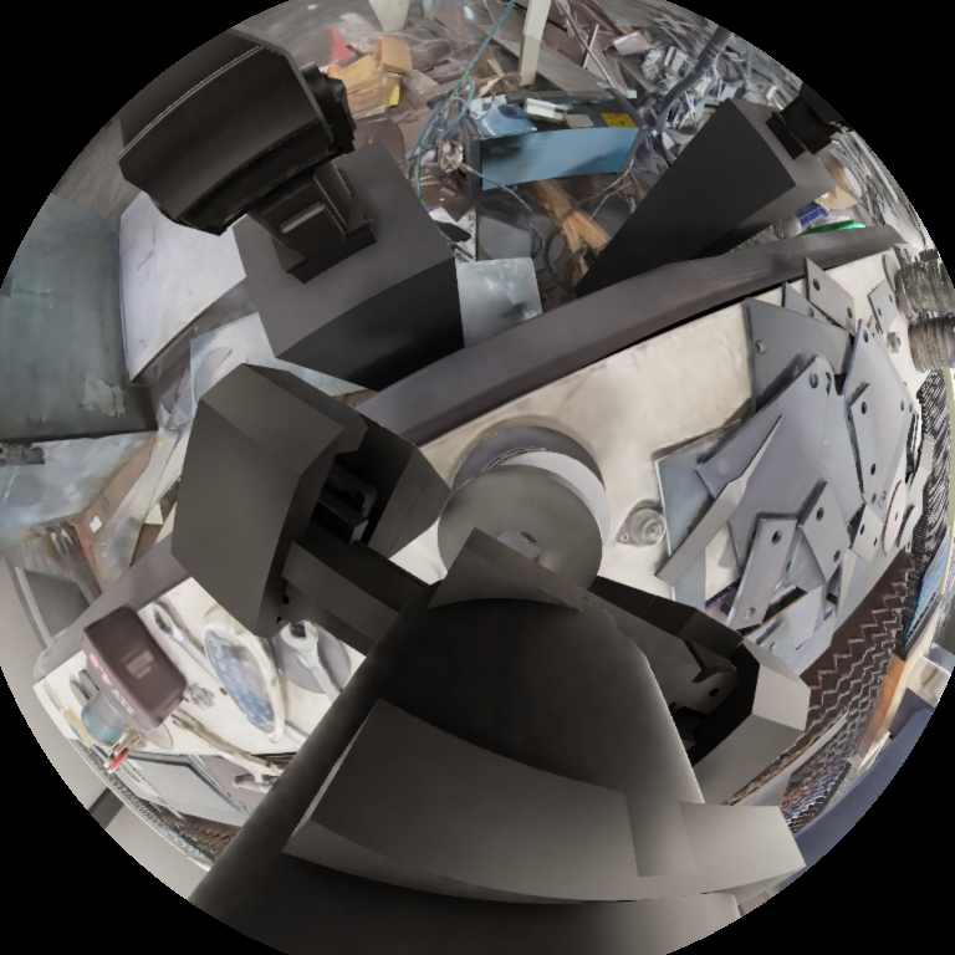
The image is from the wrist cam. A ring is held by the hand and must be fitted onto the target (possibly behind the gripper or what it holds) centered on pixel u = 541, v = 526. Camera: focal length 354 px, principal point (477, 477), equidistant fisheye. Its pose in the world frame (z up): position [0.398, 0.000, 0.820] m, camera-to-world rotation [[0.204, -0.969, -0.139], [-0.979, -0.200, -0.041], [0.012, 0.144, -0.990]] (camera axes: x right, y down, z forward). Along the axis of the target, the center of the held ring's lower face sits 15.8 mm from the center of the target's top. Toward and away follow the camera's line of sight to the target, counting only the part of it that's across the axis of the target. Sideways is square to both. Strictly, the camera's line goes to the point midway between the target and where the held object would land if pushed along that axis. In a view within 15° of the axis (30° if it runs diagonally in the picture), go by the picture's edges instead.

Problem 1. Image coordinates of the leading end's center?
(519, 542)

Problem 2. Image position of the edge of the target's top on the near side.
(506, 460)

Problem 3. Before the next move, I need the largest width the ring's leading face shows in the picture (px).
160

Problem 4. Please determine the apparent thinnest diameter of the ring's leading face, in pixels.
138

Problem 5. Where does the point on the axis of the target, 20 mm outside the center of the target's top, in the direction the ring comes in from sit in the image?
(549, 538)

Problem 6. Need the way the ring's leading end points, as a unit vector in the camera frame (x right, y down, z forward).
[0.27, -0.33, 0.90]

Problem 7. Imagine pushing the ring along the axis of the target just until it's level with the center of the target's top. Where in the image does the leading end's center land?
(515, 532)

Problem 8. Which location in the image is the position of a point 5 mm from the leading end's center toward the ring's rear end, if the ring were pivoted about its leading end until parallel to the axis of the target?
(521, 545)

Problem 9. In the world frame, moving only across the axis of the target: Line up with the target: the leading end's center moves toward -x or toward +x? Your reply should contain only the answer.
+x

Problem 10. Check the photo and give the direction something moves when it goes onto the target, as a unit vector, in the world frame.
[0.00, 0.00, -1.00]

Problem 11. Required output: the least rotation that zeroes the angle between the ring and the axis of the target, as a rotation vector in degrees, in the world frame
[14, 15, 0]

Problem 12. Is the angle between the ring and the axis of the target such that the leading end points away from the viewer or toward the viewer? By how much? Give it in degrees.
2° toward

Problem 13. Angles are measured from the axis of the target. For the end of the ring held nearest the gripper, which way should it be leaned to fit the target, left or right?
right
